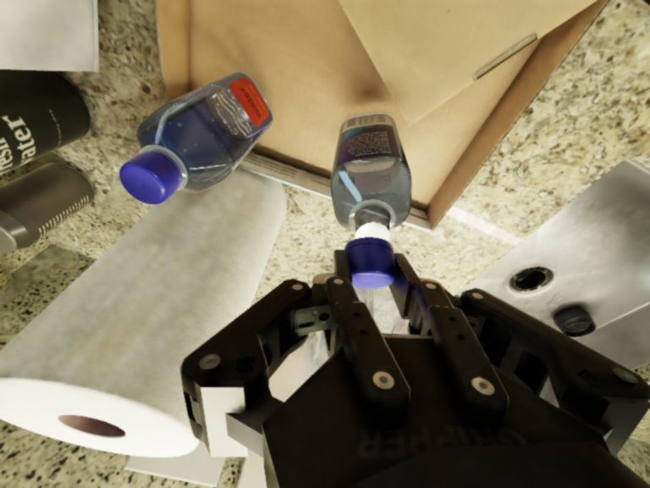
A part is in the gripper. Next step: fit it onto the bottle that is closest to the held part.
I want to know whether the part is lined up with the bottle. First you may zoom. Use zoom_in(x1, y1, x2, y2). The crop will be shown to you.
zoom_in(290, 180, 420, 310)
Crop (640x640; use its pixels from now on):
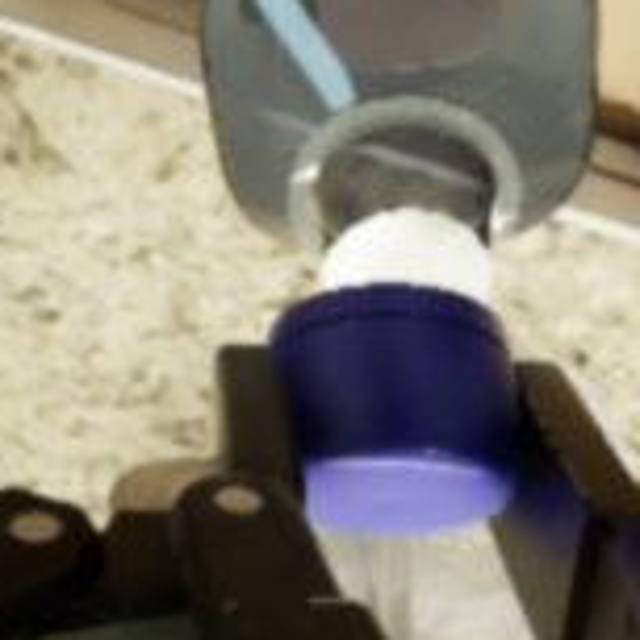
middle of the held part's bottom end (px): (385, 334)
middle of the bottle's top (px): (406, 278)
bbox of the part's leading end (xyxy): [266, 279, 506, 381]
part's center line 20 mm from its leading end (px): (388, 487)
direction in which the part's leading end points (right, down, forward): [0.05, -0.89, 0.44]
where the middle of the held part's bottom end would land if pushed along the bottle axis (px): (383, 256)
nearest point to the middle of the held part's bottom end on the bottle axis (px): (410, 357)
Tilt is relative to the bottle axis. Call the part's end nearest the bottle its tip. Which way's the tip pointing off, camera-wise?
Toward the camera.
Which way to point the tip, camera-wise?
Away from the camera.
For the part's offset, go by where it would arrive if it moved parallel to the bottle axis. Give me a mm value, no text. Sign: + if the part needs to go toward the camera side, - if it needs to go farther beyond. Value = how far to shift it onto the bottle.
-4
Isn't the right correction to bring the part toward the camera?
No
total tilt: 23 deg
